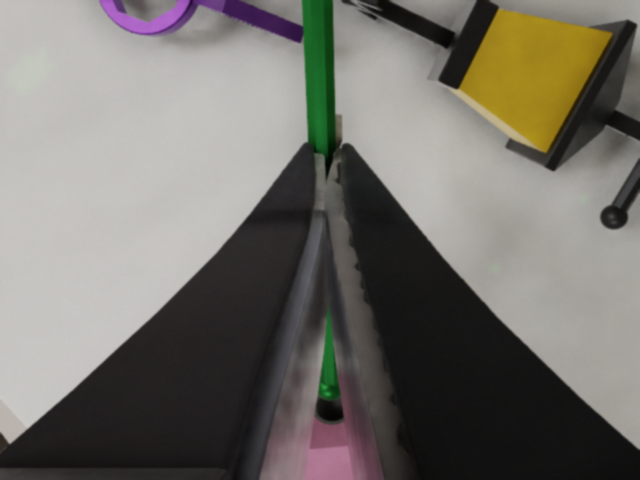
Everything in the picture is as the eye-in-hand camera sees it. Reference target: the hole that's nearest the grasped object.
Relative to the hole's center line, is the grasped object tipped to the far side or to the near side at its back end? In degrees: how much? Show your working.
If it were straight, the grasped object would be seen about 38° from end-on
It's seen about 48° from end-on
Its back end leans 48 - 38 = 10° to the far side, so its leading end points to the near side
=> far side, 10 degrees
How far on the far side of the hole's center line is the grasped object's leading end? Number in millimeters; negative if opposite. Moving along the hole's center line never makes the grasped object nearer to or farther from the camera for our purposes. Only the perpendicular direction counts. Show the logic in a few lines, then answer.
Leading end at (330, 396), hole at (332, 407)
Gap along the axis ≈ 6.7 mm
Pushed straight in, it lands at (331, 419)
Its miss has a component of 12.1 px to the near side
Scale that way ≈ 4.35 px/mm
Offset = 12.1 / 4.35 = 2.8 mm
=> -2.8
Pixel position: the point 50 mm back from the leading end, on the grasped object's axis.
(321, 132)
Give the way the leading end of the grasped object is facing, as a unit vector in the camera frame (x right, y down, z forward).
[0.03, 0.89, 0.46]
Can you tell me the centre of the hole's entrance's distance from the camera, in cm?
12.1 cm
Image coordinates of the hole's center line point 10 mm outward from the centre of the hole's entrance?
(330, 372)
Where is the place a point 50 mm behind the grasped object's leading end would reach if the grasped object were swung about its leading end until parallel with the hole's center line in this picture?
(320, 156)
